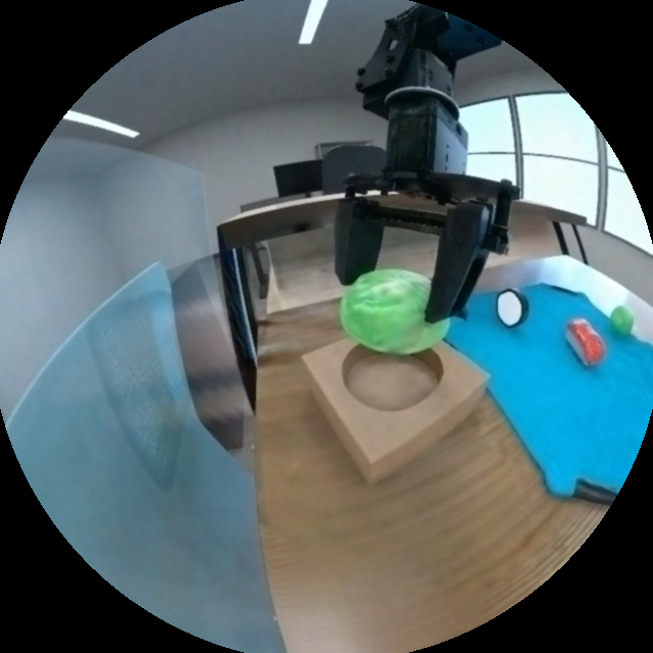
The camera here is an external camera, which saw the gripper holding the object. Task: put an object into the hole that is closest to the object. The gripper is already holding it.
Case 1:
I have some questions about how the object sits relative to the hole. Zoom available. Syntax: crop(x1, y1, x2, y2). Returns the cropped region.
crop(280, 240, 540, 500)
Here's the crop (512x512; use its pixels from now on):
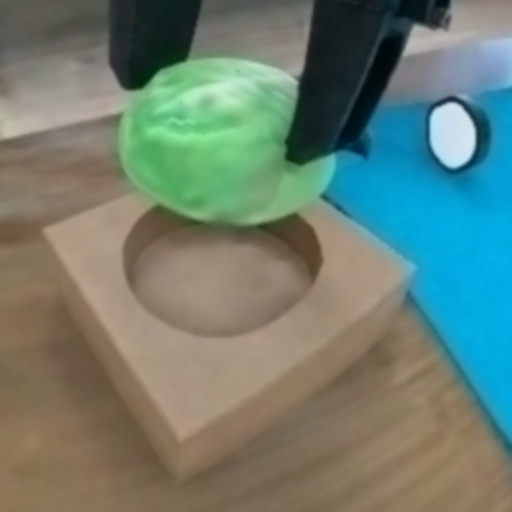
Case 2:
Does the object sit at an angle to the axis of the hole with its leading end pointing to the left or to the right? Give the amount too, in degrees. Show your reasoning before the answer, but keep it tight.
Leading end at (225, 158)
20 mm back along its center line: (233, 94)
If it were straight, that would be at (226, 95)
The difference has a component of 7.4 px to the right
At about 3.68 px/mm, that's 7.4 / 3.68 = 2.0 mm
Its upper end leans asin(2.0 / 20) = 6° that way, so its leading end points to the left
Final answer: 6 degrees left
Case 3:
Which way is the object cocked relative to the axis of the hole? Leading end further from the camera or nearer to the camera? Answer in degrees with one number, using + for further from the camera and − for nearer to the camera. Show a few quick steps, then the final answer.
Leading end at (225, 158)
20 mm back along its center line: (233, 94)
If it were straight, that would be at (226, 95)
The difference has a component of 1.6 px further from the camera
At about 1.58 px/mm, that's 1.6 / 1.58 = 1.0 mm
Its upper end leans asin(1.0 / 20) = 3° that way, so its leading end points nearer to the camera
Final answer: -3
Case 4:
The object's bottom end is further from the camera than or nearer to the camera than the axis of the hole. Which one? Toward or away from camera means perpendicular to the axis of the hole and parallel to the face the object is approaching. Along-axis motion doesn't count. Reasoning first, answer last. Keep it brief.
Leading end at (225, 158), hole at (221, 250)
Gap along the axis ≈ 28.8 mm
Pushed straight in, it lands at (222, 232)
Its miss has a component of 17.8 px further from the camera
Scale that way ≈ 2.14 px/mm
Offset = 17.8 / 2.14 = 8.3 mm
Final answer: further
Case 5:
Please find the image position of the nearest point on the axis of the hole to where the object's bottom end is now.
(224, 175)
